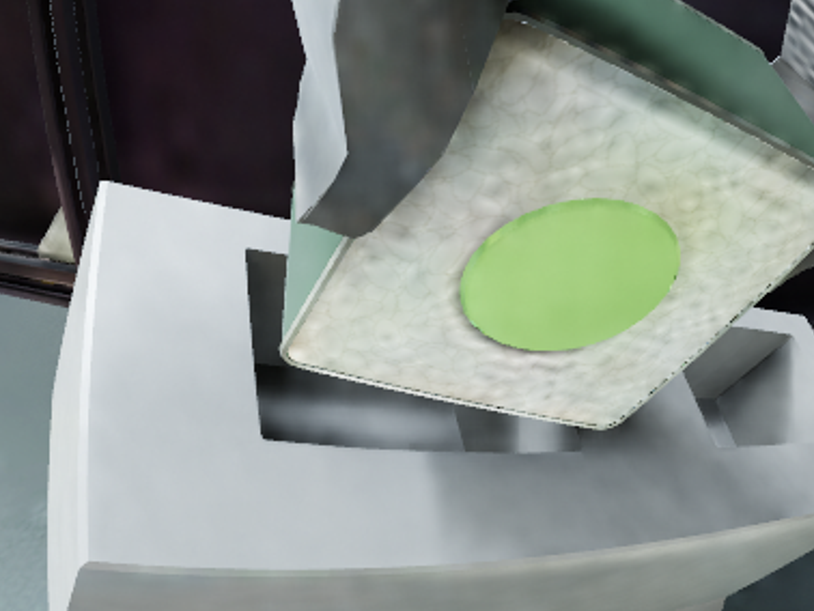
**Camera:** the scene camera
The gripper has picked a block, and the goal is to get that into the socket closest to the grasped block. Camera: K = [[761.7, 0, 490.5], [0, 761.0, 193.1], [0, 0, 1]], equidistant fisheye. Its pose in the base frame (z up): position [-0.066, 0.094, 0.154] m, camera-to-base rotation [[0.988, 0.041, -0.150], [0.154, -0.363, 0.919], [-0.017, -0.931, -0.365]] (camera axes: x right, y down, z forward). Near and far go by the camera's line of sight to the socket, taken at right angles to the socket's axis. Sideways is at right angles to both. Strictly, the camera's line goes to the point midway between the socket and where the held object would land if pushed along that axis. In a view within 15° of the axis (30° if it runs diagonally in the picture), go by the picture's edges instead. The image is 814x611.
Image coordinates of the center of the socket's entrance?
[419, 356]
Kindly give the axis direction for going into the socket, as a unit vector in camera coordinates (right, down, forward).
[-0.52, 0.67, 0.53]
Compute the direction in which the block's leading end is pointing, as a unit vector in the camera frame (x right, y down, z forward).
[-0.51, 0.68, 0.53]
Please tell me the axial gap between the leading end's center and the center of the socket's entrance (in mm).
8.0
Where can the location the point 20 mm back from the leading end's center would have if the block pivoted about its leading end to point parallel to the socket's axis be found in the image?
[556, 189]
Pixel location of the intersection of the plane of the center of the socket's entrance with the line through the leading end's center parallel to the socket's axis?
[414, 359]
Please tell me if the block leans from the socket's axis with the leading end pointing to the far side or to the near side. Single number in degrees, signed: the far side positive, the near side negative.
0
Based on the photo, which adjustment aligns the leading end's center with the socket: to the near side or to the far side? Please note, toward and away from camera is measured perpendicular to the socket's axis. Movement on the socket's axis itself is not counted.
far side
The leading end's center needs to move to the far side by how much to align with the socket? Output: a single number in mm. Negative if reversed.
+0.8
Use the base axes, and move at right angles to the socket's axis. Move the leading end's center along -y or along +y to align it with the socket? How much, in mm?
0.7 mm +y
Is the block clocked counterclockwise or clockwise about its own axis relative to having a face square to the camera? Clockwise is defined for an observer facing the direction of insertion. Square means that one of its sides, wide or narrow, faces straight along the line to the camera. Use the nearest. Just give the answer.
counterclockwise
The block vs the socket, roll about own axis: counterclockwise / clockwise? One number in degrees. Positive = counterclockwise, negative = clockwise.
-9
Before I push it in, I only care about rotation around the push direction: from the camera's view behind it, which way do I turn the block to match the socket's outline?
Counterclockwise
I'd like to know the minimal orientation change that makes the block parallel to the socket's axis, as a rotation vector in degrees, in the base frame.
[0, 1, 0]
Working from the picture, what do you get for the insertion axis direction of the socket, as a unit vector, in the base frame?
[-0.56, 0.16, -0.81]
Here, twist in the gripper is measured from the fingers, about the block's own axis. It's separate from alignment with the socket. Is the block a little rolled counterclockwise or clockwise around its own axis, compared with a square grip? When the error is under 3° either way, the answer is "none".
clockwise
